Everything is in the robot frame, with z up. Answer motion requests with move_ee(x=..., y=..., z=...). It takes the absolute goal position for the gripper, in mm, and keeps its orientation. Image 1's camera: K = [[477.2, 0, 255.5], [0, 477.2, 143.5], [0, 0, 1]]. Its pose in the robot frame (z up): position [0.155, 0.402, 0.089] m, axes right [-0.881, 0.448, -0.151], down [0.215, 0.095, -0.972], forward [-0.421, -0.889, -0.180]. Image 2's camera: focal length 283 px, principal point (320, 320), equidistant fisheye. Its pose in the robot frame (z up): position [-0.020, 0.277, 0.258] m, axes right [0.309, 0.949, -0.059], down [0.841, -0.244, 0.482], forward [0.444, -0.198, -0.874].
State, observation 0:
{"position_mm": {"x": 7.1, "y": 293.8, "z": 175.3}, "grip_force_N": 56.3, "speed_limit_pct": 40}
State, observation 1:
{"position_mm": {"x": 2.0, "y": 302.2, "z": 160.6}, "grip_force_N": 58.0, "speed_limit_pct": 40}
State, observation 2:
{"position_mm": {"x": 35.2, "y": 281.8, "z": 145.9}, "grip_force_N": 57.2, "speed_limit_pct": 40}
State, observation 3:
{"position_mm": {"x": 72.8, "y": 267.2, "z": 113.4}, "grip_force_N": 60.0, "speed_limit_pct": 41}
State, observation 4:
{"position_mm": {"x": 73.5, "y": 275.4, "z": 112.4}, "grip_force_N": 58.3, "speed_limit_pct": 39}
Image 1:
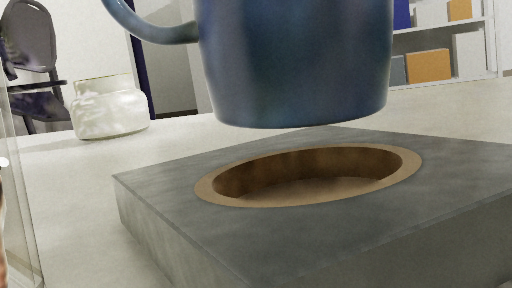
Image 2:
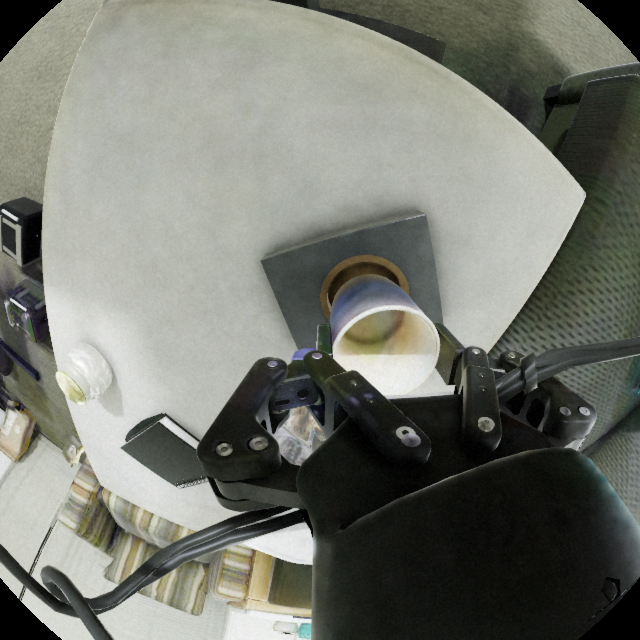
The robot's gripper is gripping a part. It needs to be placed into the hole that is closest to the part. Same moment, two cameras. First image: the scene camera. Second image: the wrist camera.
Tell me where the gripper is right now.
{"x": 73.5, "y": 275.4, "z": 112.4}
